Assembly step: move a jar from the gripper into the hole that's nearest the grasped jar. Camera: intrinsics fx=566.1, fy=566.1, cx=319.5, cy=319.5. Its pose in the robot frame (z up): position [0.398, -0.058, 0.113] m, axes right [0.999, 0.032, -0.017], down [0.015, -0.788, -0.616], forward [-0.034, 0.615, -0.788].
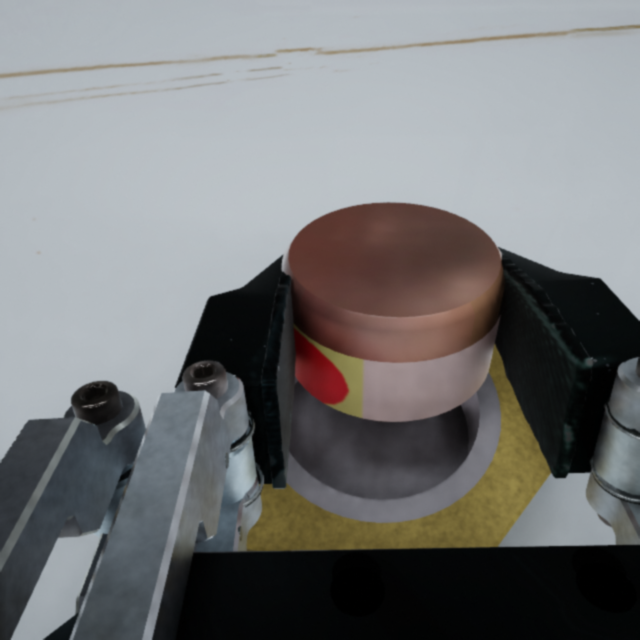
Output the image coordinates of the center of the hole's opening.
(376, 399)
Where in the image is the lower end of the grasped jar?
(387, 350)
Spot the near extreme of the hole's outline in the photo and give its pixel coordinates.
(363, 498)
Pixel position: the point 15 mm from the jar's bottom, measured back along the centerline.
(390, 298)
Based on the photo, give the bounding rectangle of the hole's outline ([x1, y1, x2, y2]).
[275, 320, 479, 499]
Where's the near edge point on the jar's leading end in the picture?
(376, 424)
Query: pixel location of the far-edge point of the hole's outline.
(386, 320)
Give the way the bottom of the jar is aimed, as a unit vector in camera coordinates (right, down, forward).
[0.03, 0.78, 0.63]
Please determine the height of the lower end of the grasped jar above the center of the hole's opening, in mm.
8
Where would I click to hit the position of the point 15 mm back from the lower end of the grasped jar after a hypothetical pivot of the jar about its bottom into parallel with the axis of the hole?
(392, 309)
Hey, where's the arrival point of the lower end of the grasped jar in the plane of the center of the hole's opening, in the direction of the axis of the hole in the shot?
(384, 368)
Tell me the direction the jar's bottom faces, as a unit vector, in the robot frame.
[0.02, -0.22, -0.97]
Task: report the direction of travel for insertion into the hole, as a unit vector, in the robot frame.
[0.00, 0.00, -1.00]
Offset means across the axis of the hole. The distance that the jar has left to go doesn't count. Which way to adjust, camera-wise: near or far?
Near.
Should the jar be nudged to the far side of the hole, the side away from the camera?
No
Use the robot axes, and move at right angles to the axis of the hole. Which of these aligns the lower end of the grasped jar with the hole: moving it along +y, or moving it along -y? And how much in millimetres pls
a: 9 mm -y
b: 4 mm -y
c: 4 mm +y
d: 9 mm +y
a
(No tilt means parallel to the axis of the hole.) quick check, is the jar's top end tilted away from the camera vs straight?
yes
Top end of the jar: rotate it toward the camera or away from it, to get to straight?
Toward
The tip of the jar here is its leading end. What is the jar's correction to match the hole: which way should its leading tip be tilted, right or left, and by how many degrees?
Left, 3 degrees
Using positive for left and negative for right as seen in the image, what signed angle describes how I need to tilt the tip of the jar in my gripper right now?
3°
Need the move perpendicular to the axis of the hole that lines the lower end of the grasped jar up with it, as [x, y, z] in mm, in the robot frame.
[-2.3, -8.9, 0.0]
